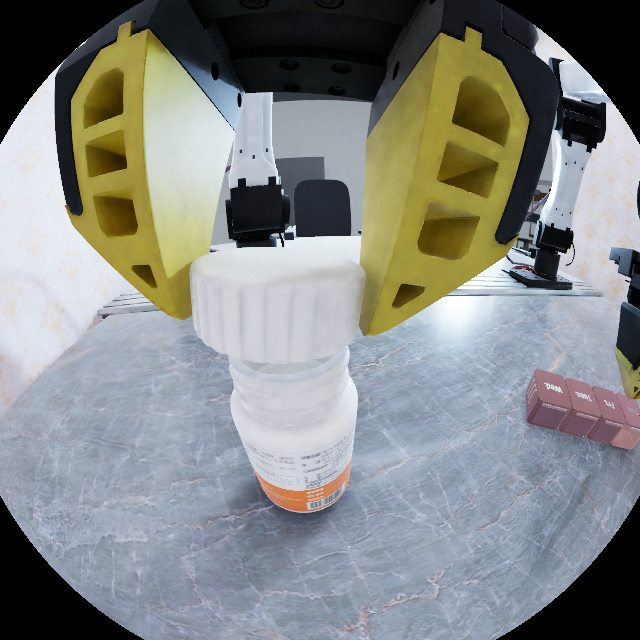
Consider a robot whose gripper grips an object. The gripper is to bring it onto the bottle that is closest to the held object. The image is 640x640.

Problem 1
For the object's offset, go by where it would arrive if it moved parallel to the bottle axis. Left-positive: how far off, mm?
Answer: 2 mm
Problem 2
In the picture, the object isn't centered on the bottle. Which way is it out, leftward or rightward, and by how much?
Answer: Leftward, 2 mm
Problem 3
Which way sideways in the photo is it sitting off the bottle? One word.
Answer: left
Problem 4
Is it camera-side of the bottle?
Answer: Yes.
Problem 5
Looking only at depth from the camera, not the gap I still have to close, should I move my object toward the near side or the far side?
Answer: Toward the far side.
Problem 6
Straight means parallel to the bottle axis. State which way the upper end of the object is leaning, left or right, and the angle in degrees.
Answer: Right, 7 degrees
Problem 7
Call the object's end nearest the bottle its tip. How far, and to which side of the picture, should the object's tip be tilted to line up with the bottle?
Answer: 7° to the right
